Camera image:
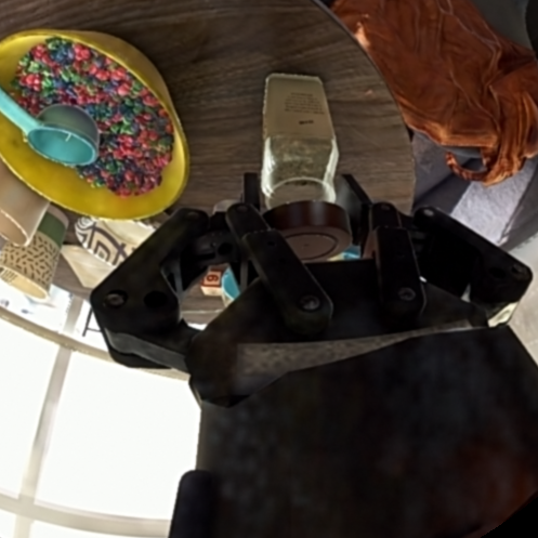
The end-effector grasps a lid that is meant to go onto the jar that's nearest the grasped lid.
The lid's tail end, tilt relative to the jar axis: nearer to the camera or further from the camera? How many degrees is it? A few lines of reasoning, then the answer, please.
Leading end at [302, 224]
10 mm back along its center line: [304, 243]
If it were straight, that would be at [303, 242]
The difference has a component of 1.2 px further from the camera
At about 1.11 px/mm, that's 1.2 / 1.11 = 1.1 mm
Its tail end leans asin(1.1 / 10) = 6° that way, so its leading end points nearer to the camera
So: further, 6 degrees

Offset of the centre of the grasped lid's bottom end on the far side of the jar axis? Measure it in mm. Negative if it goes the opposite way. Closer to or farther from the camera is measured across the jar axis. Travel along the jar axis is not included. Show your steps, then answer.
Leading end at [302, 224], jar at [300, 200]
Gap along the axis ≈ 22.6 mm
Pushed straight on, it lands at [300, 188]
Its miss has a component of 12.0 px nearer to the camera
Scale that way ≈ 1.19 px/mm
Offset = 12.0 / 1.19 = 10.1 mm
So: -10.1

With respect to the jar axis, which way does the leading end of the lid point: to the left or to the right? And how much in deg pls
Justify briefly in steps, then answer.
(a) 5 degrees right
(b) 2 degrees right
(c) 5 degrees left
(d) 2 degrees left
Leading end at [302, 224]
10 mm back along its center line: [304, 243]
If it were straight, that would be at [303, 242]
The difference has a component of 0.6 px to the right
At about 2.17 px/mm, that's 0.6 / 2.17 = 0.3 mm
Its tail end leans asin(0.3 / 10) = 2° that way, so its leading end points to the left
So: d
